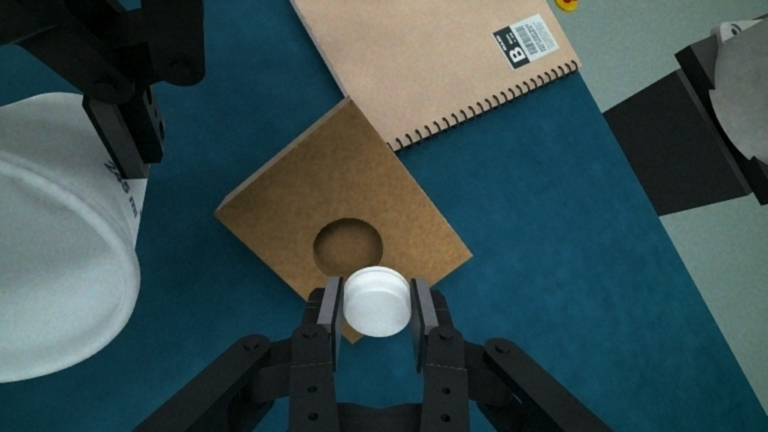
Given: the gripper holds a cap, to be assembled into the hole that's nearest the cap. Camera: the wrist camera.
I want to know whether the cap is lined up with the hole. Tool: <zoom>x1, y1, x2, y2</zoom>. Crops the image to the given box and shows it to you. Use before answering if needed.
<zoom>270, 170, 450, 350</zoom>
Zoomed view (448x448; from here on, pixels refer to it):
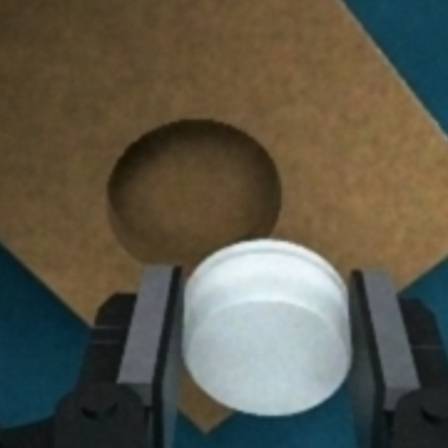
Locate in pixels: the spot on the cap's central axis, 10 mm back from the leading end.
[265, 340]
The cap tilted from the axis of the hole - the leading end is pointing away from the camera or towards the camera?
towards
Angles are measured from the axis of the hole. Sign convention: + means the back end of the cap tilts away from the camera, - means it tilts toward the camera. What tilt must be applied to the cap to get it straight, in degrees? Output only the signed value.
-8
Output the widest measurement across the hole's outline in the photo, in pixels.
177
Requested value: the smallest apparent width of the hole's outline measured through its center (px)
156
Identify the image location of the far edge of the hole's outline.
[209, 276]
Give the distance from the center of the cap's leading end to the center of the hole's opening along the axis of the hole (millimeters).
22.9
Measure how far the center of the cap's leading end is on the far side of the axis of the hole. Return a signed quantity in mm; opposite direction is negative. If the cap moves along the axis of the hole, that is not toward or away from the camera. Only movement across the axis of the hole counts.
12.3
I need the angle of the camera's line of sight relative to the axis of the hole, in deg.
26
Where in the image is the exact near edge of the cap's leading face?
[253, 237]
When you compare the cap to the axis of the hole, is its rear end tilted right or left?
left
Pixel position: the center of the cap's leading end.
[265, 302]
